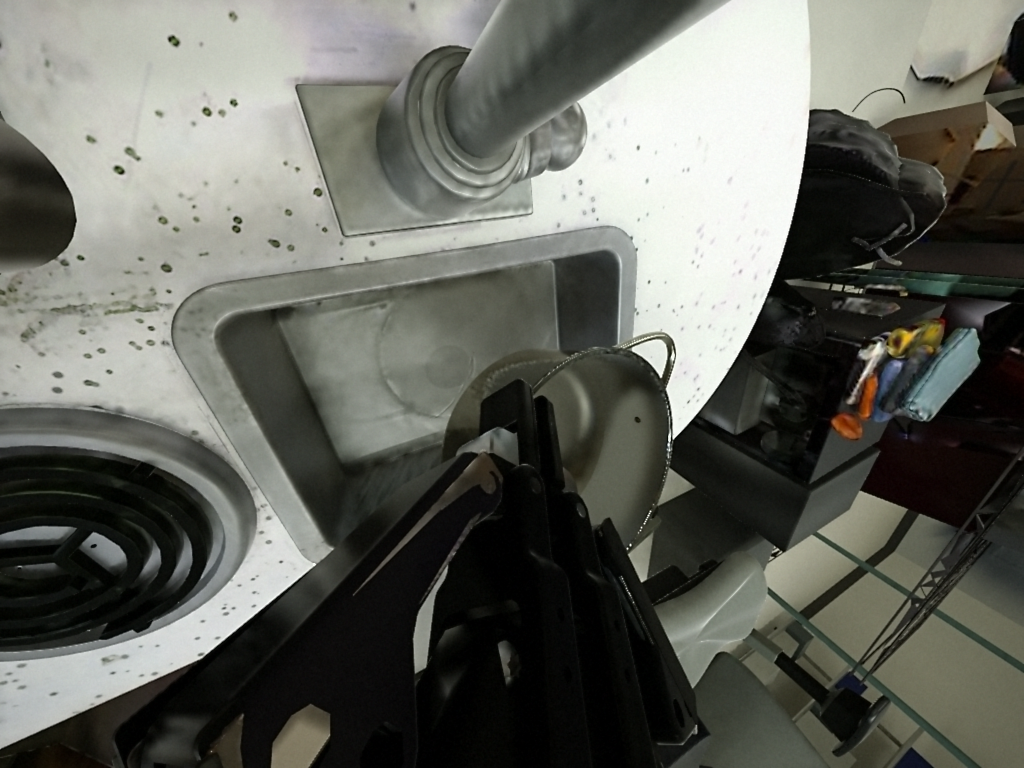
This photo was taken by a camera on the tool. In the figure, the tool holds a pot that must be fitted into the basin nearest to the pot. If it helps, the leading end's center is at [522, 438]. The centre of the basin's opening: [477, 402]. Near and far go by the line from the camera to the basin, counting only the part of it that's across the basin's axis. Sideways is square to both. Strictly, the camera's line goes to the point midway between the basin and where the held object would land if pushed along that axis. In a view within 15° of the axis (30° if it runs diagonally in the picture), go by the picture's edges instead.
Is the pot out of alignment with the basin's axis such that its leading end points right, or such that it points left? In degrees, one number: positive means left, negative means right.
13
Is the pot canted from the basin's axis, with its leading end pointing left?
yes
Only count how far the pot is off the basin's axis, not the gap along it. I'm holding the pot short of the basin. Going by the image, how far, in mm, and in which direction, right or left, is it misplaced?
8.5 mm, right
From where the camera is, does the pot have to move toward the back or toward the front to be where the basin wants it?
front
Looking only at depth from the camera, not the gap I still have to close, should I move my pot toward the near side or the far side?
Toward the near side.
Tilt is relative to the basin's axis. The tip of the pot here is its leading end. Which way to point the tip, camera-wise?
Toward the camera.
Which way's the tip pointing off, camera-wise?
Away from the camera.
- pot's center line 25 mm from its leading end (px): [547, 453]
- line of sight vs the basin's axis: 32°
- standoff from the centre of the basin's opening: 2.40 cm
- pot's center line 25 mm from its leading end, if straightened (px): [541, 461]
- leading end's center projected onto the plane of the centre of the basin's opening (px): [508, 421]
